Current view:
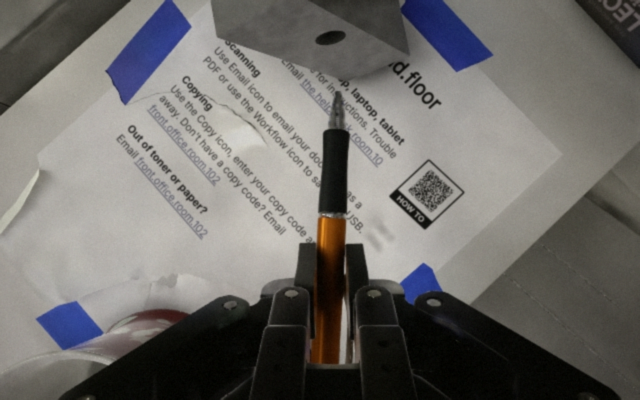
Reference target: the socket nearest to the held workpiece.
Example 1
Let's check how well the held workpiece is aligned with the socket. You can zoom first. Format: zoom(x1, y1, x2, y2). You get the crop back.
zoom(140, 0, 410, 270)
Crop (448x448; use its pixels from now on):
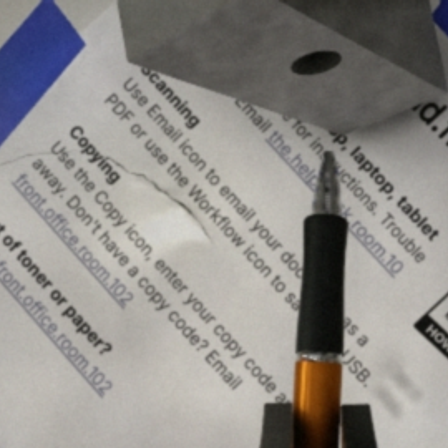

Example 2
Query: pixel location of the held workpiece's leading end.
[329, 152]

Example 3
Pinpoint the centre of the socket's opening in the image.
[316, 63]

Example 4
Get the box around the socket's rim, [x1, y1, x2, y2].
[290, 50, 341, 75]

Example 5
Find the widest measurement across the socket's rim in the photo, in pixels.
52 px

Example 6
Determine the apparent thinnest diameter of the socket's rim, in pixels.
22 px

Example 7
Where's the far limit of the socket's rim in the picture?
[318, 73]

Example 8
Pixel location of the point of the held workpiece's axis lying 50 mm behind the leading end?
[319, 341]

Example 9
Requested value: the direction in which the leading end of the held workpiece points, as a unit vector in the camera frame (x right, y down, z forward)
[0.05, -0.99, 0.12]

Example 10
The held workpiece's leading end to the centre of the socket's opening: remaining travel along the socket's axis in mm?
28.0 mm

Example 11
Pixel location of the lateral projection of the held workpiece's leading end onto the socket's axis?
[335, 160]

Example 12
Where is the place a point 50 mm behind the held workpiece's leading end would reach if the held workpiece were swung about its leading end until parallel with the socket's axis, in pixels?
[366, 339]

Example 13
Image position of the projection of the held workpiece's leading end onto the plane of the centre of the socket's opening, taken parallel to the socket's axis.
[309, 50]

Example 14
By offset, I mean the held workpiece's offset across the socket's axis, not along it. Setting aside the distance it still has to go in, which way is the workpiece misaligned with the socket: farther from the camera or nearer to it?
Nearer

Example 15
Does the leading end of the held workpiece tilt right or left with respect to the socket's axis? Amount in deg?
Right, 13 deg

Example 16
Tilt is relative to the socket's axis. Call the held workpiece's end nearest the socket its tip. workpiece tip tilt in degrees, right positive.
13

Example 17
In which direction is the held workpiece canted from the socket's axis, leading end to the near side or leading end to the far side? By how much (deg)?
Far side, 4 deg

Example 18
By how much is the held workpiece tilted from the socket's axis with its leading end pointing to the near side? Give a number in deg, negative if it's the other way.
-4
